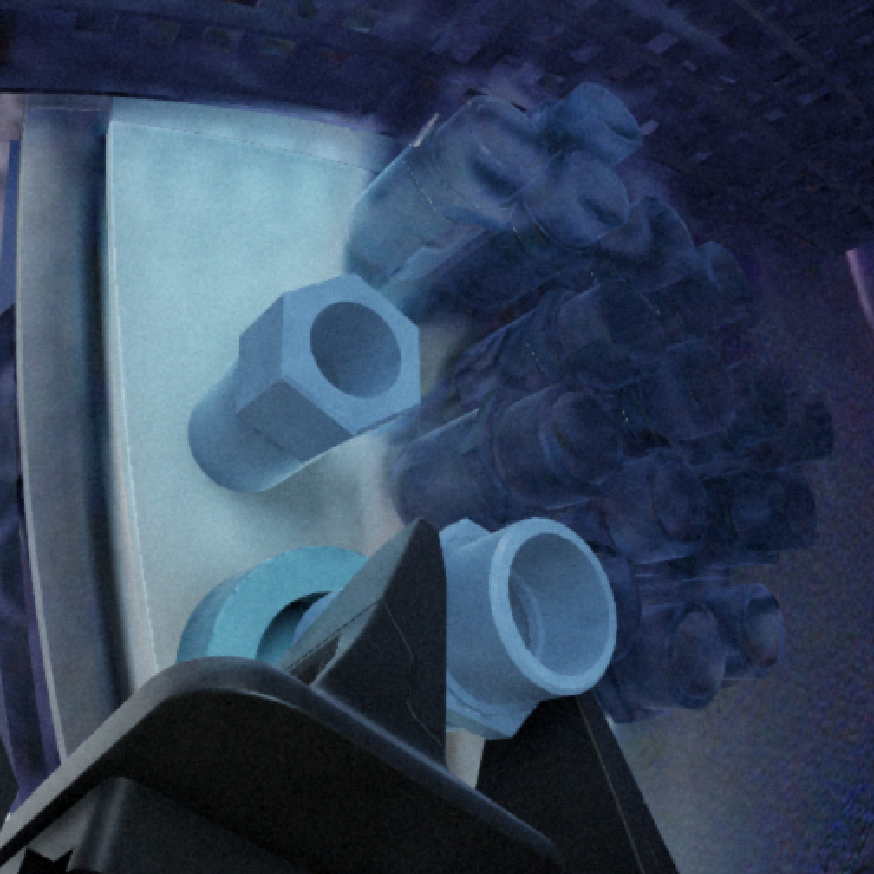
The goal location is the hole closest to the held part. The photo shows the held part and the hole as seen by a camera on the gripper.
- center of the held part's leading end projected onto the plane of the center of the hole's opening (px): (345, 666)
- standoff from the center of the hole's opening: 5.5 mm
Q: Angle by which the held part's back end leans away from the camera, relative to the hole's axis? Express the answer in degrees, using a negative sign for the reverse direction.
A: 3
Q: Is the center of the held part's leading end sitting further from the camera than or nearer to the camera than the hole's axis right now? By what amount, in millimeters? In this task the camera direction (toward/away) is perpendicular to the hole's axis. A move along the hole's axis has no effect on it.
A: 3.3 mm further
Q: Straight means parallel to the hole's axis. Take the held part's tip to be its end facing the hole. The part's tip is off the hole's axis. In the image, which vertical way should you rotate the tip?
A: Up
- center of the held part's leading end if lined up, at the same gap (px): (343, 673)
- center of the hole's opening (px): (331, 673)
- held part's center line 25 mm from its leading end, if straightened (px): (427, 662)
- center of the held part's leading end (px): (358, 666)
